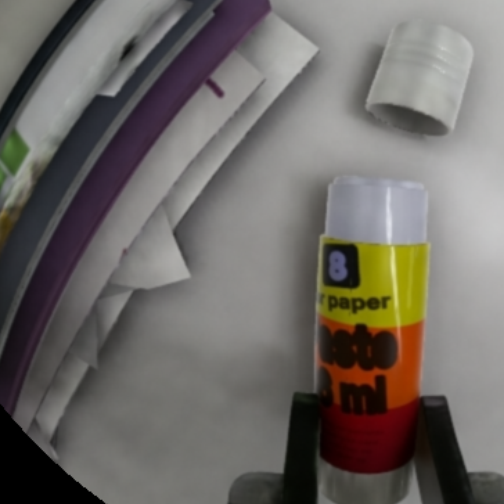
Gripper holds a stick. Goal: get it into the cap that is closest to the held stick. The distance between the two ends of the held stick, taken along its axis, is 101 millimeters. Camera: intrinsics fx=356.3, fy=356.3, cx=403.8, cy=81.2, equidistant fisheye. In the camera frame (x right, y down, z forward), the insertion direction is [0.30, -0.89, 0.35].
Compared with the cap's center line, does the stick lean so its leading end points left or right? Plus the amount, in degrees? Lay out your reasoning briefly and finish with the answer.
Leading end at x=378, y=181
50 mm back along its center line: x=368, y=355
If it were straight, that would be at x=324, y=345
The difference has a component of 45.2 px right
At about 3.7 px/mm, that's 45.2 / 3.7 = 12.2 mm
Its rear end leans asin(12.2 / 50) = 14° that way, so its leading end points left
Answer: 14° left

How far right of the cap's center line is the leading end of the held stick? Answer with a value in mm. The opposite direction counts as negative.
-2.6

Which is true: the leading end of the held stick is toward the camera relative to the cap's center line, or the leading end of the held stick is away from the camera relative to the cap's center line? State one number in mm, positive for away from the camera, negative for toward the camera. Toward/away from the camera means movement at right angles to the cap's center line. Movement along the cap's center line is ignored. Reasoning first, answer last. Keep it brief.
Leading end at x=378, y=181, cap at x=408, y=120
Gap along the axis ≈ 21.9 mm
Pushed straight in, it lands at x=402, y=108
Its miss has a component of 10.0 px toward the camera
Scale that way ≈ 0.88 px/mm
Offset = 10.0 / 0.88 = 11.4 mm
Answer: -11.4
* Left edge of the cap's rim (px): x=367, y=107
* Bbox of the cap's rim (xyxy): [367, 103, 449, 136]
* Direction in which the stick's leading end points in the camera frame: [0.05, -0.93, 0.36]
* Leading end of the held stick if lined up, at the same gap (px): x=386, y=186
